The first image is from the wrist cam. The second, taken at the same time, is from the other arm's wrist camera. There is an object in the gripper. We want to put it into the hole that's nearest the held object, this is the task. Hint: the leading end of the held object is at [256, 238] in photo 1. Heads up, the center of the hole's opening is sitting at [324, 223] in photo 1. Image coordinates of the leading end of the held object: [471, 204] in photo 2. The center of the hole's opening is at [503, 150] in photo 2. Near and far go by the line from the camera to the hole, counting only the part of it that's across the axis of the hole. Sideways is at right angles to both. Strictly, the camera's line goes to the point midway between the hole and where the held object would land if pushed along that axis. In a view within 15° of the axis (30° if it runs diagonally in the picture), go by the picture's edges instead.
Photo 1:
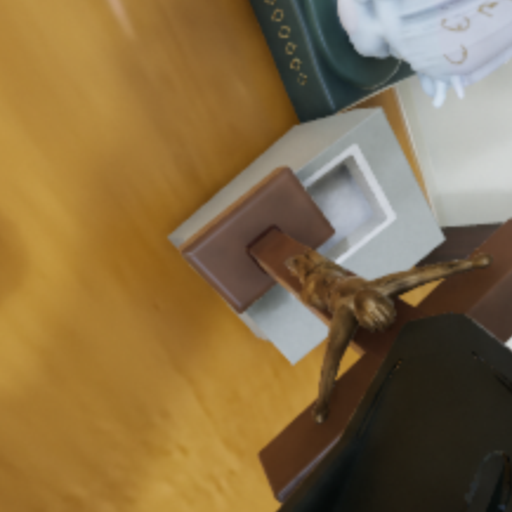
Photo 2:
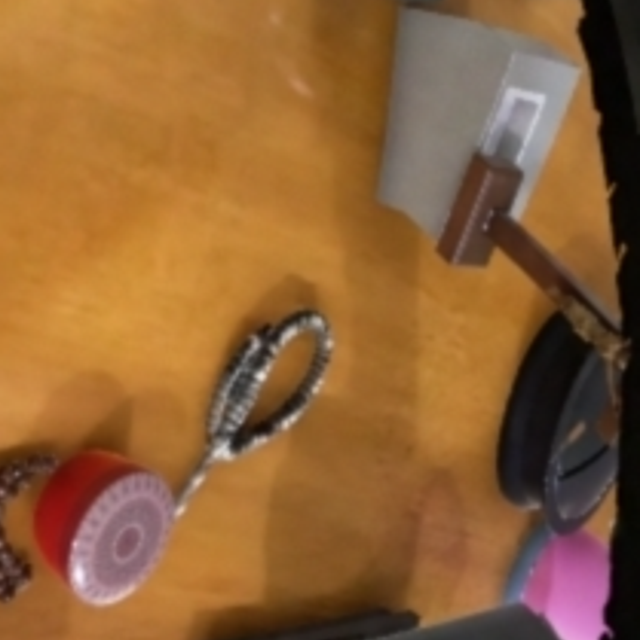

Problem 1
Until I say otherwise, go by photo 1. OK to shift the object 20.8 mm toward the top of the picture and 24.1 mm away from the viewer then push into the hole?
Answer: No. Tilt the object's rear end 3° toward the bottom of the picture and 3° away from the viewer, pivoting on its leading end. Then make that move, and push it straight in.
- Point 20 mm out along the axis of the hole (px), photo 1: [341, 231]
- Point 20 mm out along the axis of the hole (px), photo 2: [529, 173]
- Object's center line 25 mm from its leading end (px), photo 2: [502, 232]
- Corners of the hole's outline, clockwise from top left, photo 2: [507, 95], [540, 103], [498, 203], [464, 198]
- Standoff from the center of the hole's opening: 3.5 mm
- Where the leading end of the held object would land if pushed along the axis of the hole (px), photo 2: [467, 200]
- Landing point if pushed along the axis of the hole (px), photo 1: [254, 236]
